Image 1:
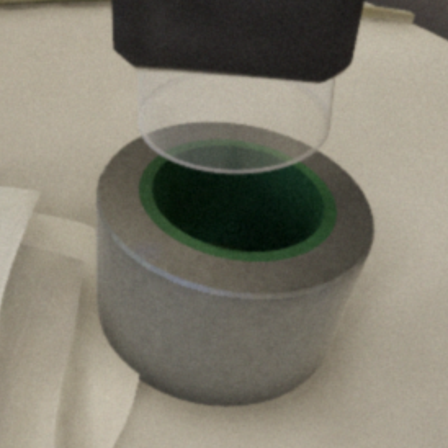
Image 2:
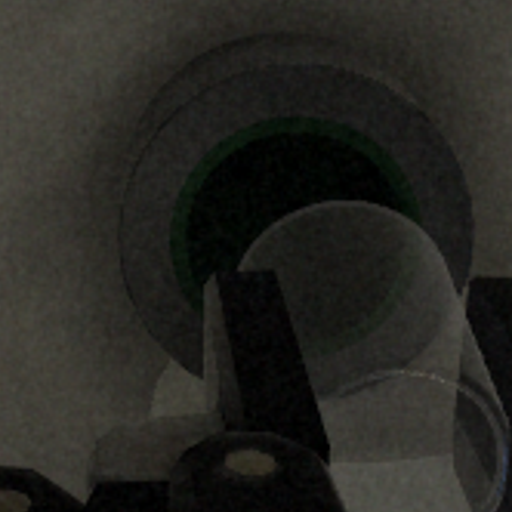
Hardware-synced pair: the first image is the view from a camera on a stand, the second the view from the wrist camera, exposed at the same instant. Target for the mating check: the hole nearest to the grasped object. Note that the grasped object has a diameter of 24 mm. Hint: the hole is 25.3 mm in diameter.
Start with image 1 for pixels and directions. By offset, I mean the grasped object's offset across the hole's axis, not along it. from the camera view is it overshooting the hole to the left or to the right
to the left

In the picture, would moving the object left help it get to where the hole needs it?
No

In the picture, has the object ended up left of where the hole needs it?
Yes

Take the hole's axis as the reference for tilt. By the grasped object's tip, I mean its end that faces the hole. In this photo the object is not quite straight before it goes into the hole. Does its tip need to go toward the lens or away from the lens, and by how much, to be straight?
Toward the lens, 4.0°

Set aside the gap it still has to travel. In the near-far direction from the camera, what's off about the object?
It's too near the camera.

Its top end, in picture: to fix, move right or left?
right

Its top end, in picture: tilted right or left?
left
